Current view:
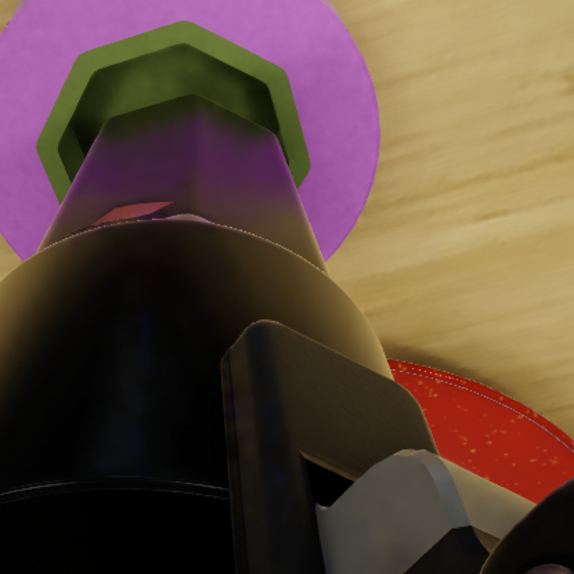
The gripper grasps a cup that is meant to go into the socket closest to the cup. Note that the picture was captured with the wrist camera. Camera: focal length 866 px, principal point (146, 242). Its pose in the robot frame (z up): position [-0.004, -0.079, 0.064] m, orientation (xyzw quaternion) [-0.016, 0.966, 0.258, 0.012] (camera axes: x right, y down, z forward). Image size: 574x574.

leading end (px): (183, 199)
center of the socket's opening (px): (173, 157)
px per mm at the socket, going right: 4.0
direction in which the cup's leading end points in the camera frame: [0.07, -0.49, 0.87]
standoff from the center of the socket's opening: 15.7 mm
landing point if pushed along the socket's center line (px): (183, 171)

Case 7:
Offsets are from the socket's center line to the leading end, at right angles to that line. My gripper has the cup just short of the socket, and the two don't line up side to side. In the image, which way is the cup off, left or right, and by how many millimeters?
Right, 2.4 mm

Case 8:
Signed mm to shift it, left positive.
2.4 mm

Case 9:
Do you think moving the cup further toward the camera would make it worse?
No

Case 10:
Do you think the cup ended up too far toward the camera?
No

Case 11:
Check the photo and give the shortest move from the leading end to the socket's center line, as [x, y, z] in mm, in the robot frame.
[2.6, -3.8, 0.0]

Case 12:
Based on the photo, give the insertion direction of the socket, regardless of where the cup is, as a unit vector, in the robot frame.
[0.00, 0.00, -1.00]

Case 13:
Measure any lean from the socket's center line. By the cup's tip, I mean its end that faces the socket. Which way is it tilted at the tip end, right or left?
right

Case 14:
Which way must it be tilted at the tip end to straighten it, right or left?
left

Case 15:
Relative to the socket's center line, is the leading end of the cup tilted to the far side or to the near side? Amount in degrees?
0°

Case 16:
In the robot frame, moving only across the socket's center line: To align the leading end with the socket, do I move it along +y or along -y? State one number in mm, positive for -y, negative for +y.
3.8
